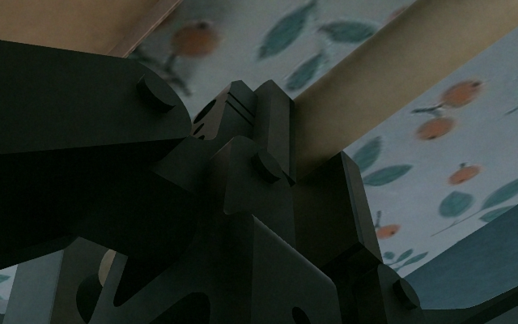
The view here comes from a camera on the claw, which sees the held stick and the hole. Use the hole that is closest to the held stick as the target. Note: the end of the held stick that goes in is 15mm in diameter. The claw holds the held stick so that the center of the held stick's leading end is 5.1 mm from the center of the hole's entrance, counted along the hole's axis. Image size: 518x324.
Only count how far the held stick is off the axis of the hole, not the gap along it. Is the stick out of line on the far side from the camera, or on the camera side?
On the far side from the camera, 3 mm.
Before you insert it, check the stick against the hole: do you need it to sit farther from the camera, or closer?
Closer
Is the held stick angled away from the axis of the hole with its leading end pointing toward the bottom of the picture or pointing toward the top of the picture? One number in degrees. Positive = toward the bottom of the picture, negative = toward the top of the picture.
-1
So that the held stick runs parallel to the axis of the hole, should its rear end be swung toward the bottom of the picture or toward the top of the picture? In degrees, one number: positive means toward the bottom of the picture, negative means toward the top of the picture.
-1
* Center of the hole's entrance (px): (106,303)
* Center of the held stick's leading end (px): (113,278)
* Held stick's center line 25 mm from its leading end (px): (167,237)
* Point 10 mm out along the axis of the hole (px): (126,288)
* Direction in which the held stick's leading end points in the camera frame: [-0.70, 0.54, 0.47]
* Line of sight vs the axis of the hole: 40°
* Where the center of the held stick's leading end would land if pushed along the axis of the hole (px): (104,285)
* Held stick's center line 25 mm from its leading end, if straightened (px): (166,236)
